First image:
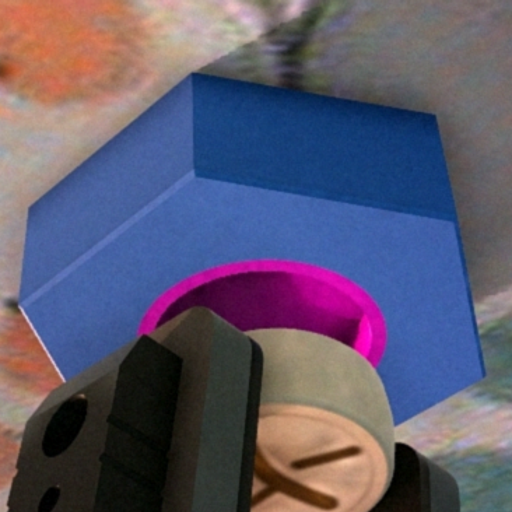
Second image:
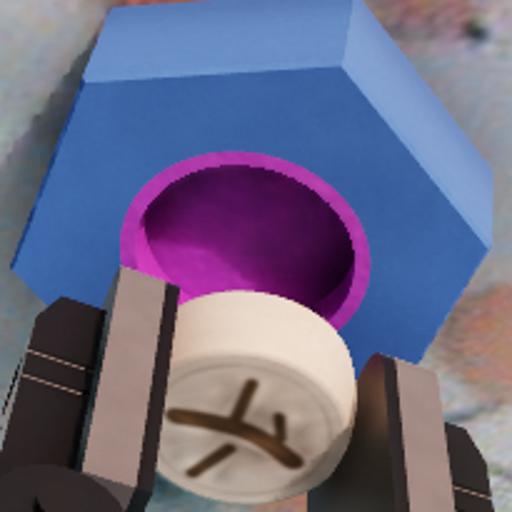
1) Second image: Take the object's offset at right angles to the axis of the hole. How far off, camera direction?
5 mm too far from the camera.

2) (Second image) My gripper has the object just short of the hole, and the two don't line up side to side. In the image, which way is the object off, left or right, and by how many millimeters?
Right, 3 mm

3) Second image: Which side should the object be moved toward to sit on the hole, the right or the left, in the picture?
left

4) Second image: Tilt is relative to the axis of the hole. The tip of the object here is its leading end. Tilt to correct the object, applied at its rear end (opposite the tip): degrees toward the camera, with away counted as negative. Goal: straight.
3.0°

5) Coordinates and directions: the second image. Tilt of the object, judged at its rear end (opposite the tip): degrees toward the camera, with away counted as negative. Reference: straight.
-3.0°

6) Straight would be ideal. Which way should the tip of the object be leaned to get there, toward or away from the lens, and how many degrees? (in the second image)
Away from the lens, 3.0°

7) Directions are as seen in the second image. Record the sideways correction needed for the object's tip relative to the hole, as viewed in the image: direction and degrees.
Right, 3.2°
